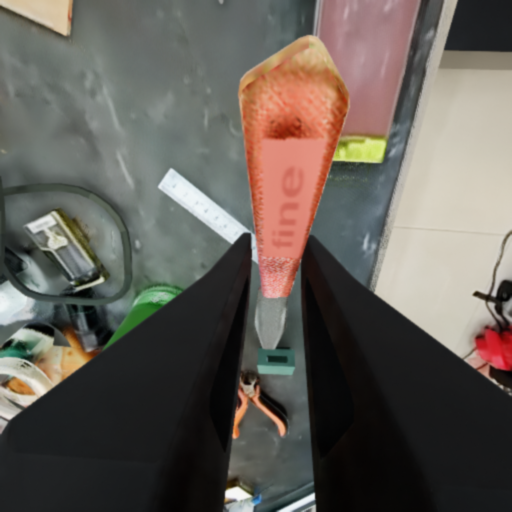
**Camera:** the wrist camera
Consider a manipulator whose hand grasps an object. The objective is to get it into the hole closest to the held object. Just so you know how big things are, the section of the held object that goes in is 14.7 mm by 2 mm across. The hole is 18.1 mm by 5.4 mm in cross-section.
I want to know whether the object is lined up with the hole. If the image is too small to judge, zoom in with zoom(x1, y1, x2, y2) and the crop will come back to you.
zoom(210, 280, 310, 380)
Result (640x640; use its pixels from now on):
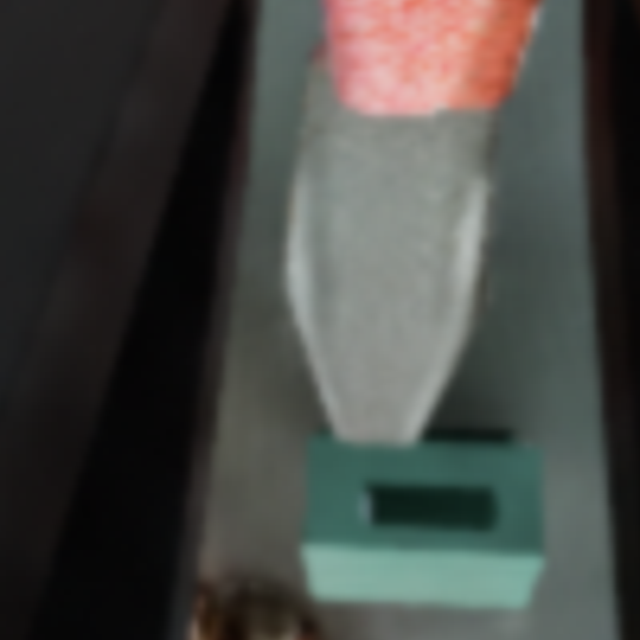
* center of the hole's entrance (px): (429, 507)
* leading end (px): (375, 437)
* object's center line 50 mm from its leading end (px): (390, 286)
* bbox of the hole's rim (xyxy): [361, 483, 497, 530]
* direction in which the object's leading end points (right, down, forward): [0.01, 0.55, 0.83]
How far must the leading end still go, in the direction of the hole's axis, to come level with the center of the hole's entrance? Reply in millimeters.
Unclear when looking along the axis: about 31 to 57 mm. A look from the side would help.
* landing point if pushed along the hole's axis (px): (376, 513)
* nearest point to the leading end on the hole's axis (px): (438, 430)
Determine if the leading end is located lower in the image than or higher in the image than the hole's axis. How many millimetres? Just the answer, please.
lower, 1 mm
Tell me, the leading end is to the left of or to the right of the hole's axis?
left
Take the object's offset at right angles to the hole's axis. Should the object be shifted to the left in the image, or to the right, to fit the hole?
It should be shifted to the right.
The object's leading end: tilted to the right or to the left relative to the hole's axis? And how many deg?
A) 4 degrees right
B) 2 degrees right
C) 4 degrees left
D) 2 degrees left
D
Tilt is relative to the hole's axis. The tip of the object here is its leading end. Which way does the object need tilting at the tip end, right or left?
Right
